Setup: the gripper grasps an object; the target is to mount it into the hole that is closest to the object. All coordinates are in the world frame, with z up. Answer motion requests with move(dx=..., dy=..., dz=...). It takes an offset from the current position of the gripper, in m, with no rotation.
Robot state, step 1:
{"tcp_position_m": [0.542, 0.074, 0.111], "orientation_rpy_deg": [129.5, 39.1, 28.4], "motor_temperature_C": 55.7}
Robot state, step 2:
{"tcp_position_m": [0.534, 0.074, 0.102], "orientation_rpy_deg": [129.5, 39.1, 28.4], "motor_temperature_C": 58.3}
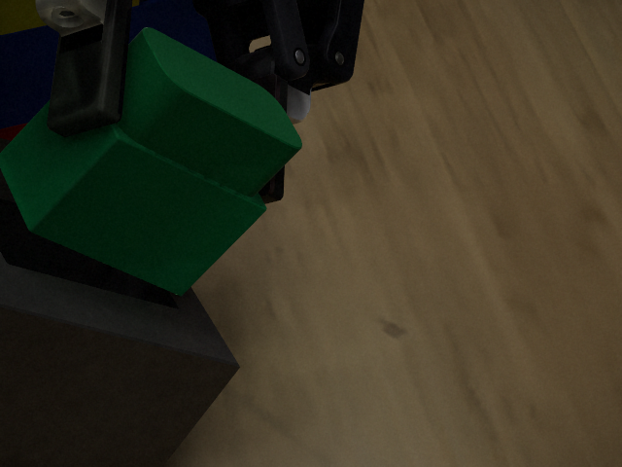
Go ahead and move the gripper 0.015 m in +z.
move(dx=0.000, dy=0.000, dz=0.015)

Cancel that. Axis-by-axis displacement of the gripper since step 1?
[-0.008, 0.000, -0.009]

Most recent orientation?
[129.5, 39.1, 28.4]
